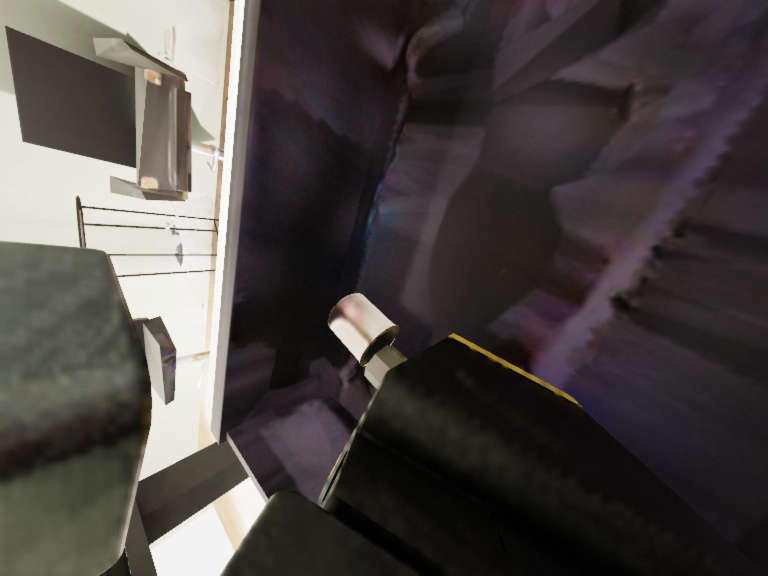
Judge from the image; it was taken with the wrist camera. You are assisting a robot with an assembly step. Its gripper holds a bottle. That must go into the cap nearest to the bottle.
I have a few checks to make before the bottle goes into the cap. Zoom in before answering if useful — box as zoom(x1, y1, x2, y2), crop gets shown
zoom(320, 290, 420, 390)
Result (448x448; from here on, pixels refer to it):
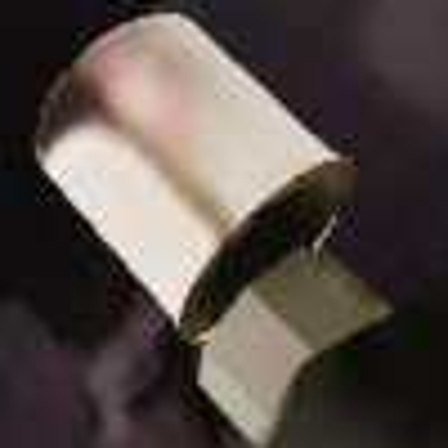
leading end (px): (264, 315)
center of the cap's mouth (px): (271, 250)
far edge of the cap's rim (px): (289, 271)
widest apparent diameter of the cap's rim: 196 px
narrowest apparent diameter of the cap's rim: 60 px
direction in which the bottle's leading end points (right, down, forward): [-0.68, -0.52, 0.51]
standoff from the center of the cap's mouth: 4 mm
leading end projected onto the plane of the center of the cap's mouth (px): (239, 289)
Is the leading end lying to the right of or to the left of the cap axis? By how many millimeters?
5 mm left
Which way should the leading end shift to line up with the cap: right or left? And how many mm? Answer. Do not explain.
5 mm right
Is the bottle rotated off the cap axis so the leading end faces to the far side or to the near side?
far side
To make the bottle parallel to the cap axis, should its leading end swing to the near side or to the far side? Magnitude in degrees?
5° to the near side
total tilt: 5°
